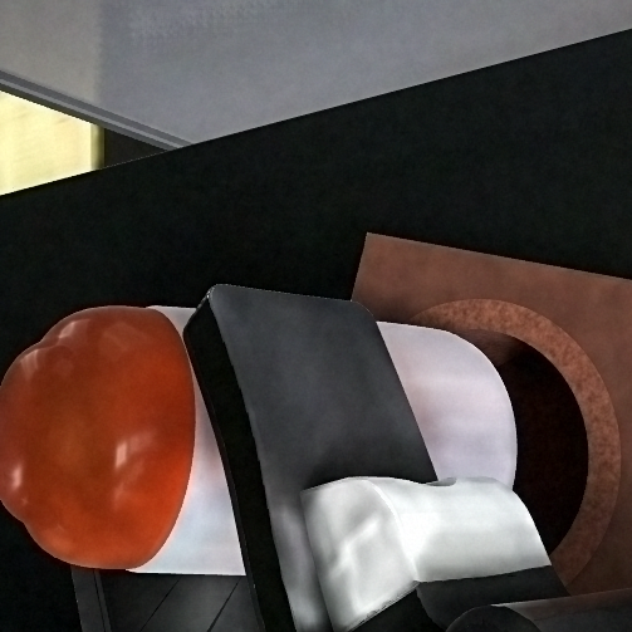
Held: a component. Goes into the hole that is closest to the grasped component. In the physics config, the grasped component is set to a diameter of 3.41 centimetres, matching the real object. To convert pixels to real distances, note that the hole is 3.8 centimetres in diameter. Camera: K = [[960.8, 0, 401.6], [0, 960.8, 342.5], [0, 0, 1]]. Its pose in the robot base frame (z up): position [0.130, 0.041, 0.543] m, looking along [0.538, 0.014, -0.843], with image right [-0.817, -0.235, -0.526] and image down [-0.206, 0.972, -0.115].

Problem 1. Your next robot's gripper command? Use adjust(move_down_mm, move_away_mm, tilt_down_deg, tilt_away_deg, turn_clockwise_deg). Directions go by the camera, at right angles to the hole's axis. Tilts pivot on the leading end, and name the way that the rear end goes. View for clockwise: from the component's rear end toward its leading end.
adjust(0.4, 0.2, 0, -18, 0)
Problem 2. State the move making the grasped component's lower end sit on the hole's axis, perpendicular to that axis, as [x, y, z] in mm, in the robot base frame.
[0.0, 0.5, 0.0]
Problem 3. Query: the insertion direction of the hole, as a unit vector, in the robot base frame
[0.00, 0.00, -1.00]
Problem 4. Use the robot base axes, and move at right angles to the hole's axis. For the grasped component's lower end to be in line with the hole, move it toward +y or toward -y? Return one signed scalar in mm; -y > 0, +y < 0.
-0.5
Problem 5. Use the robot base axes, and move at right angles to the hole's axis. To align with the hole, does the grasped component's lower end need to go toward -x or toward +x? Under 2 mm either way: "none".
none
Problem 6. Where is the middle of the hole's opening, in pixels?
[467, 455]
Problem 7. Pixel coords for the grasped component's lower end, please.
[440, 451]
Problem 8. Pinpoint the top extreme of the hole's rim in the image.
[471, 328]
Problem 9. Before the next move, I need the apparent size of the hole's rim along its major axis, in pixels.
256 px
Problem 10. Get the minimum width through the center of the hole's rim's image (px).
225 px
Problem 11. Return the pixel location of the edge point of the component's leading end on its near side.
[524, 453]
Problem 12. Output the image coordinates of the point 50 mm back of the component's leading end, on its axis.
[103, 434]
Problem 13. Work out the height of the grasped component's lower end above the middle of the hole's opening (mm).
8.3 mm
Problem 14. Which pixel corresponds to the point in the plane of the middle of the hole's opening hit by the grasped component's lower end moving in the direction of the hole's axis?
[468, 452]
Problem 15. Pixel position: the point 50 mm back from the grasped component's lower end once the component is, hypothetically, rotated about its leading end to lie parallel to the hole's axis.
[190, 441]
